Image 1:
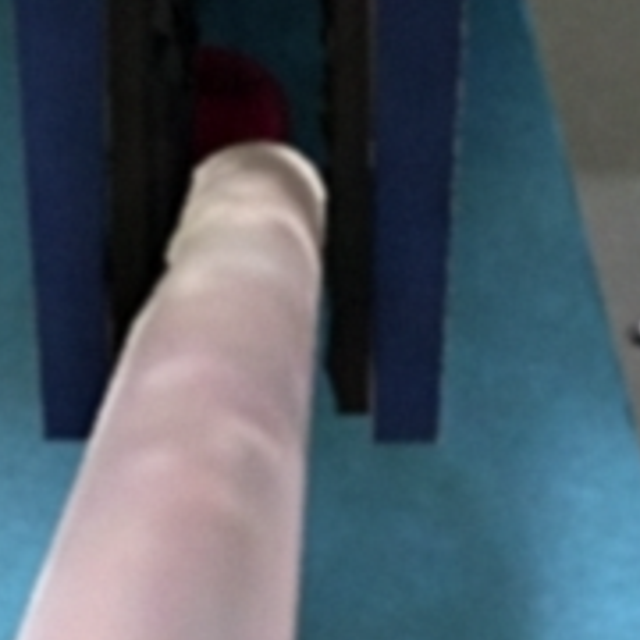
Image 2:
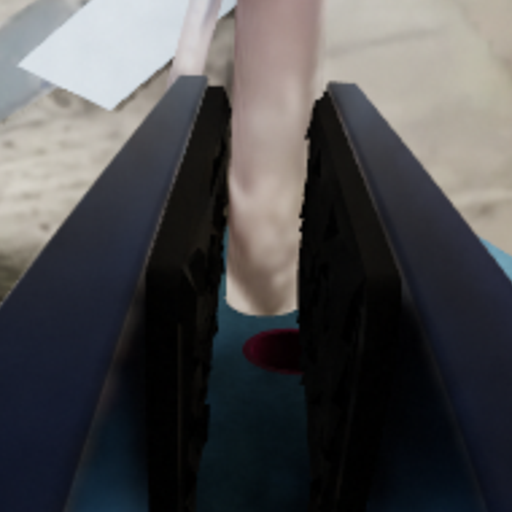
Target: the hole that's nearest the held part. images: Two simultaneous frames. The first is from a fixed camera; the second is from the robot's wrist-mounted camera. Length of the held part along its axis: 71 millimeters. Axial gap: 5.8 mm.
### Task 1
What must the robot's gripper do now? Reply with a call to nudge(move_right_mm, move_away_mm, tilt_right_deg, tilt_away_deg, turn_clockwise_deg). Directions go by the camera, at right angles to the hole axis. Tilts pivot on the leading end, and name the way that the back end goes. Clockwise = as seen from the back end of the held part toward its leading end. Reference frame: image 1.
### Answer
nudge(-4.9, -2.6, 1, 8, 0)
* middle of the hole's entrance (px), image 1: (199, 128)
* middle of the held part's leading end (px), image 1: (252, 208)
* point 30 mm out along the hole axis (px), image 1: (144, 334)
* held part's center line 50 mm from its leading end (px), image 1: (175, 561)
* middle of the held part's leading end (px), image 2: (265, 296)
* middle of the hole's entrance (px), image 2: (296, 350)
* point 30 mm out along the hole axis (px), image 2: (315, 117)
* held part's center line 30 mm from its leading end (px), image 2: (279, 68)
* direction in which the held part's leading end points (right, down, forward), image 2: [-0.03, 0.92, 0.39]
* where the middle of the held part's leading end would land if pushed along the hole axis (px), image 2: (262, 336)
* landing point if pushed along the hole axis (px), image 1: (257, 174)
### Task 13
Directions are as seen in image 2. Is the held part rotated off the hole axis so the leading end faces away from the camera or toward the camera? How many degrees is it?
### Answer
away, 8 deg
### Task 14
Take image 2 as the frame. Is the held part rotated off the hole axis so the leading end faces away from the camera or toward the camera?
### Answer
away
